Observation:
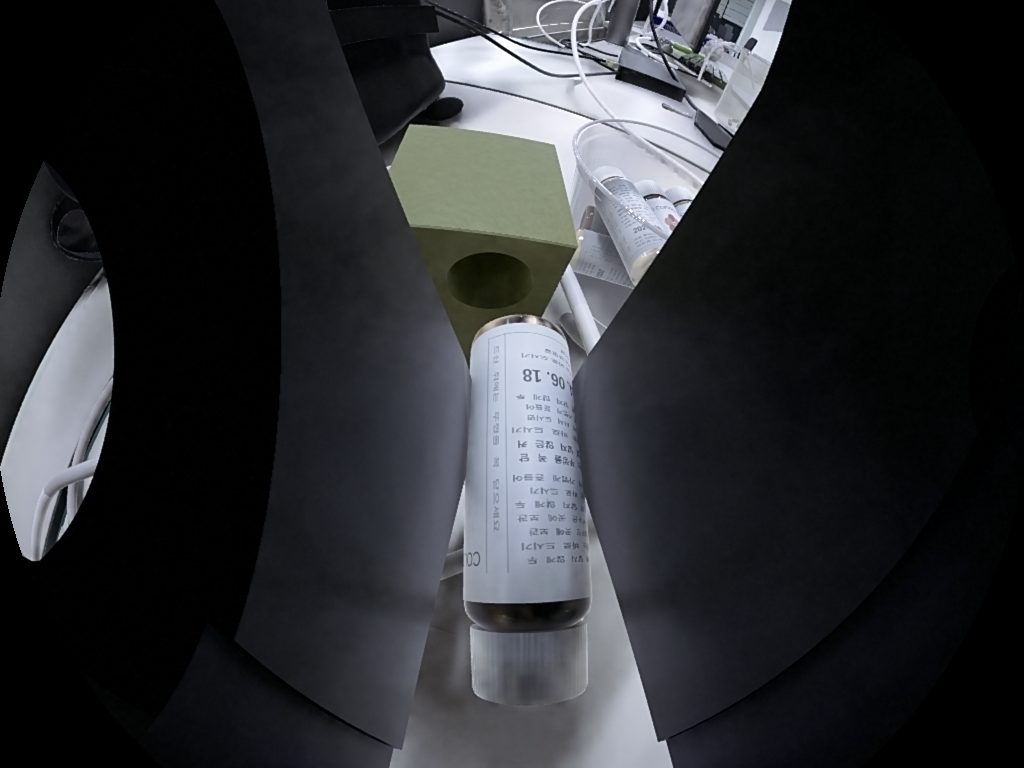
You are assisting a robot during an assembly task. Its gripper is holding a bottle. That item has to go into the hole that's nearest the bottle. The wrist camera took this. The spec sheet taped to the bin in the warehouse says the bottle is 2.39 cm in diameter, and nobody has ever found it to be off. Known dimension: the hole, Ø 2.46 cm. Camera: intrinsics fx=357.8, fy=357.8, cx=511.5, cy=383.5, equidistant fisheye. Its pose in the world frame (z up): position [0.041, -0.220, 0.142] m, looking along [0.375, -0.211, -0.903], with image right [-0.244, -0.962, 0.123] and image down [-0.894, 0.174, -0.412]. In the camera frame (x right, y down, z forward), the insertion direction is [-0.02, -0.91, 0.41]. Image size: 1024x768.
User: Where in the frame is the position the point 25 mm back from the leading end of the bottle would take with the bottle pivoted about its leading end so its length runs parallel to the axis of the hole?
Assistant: [522, 440]
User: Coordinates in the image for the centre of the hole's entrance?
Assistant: [489, 283]
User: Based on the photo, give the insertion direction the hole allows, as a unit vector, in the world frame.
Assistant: [0.97, -0.22, 0.00]
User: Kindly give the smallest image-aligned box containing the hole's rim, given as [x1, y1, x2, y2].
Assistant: [445, 252, 533, 308]
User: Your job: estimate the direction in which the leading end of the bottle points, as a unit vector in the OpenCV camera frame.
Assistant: [-0.02, -0.85, 0.52]
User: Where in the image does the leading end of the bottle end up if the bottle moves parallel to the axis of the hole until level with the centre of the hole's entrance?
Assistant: [516, 282]
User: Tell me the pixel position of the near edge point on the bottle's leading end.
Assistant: [520, 311]
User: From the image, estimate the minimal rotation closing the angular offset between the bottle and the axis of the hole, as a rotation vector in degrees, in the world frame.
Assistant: [-2, -7, 1]
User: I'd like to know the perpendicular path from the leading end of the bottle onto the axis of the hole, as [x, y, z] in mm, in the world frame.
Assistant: [1.7, 7.4, -1.0]
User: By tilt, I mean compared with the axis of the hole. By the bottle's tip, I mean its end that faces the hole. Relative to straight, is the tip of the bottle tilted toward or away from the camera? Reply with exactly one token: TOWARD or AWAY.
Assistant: AWAY
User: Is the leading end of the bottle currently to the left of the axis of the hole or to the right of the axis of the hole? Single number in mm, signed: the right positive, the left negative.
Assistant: 8
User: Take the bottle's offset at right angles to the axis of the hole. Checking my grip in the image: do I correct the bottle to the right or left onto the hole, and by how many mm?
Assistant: Left, 8 mm
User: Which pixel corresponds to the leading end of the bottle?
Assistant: [519, 342]
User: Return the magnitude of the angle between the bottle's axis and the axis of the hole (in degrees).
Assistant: 7
